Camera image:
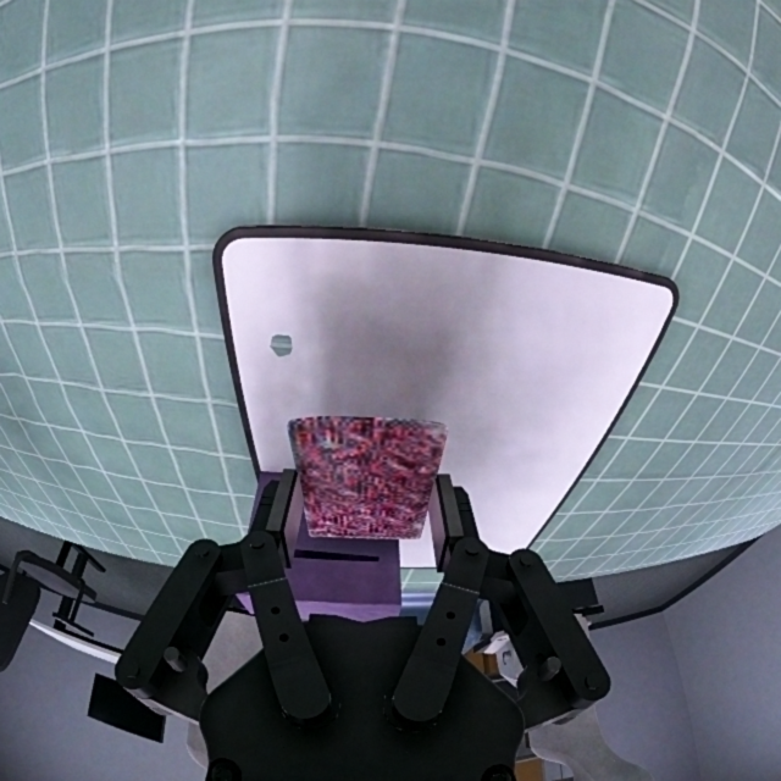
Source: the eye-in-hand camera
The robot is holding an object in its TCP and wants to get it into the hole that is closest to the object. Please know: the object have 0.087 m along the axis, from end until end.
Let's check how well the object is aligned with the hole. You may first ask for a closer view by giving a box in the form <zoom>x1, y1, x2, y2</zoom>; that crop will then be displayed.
<zoom>170, 350, 470, 650</zoom>
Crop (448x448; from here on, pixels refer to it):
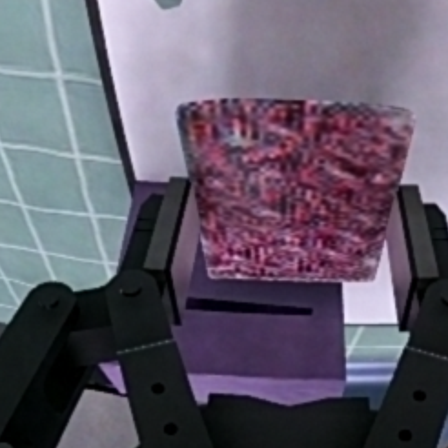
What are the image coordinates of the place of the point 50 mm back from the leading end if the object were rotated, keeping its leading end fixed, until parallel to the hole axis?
(295, 196)
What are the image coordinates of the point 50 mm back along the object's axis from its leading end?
(293, 196)
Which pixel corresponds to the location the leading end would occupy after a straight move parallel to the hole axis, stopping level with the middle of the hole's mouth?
(290, 303)
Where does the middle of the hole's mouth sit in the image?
(230, 306)
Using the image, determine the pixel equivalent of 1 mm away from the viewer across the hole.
2.4
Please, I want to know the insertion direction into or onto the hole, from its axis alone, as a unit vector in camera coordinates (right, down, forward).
[-0.07, 0.76, 0.65]
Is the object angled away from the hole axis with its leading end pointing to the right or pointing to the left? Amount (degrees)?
right, 1 degree
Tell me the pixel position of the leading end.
(291, 280)
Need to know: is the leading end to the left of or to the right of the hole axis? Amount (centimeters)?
right, 2.2 cm
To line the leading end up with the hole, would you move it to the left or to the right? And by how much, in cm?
left, 2.2 cm
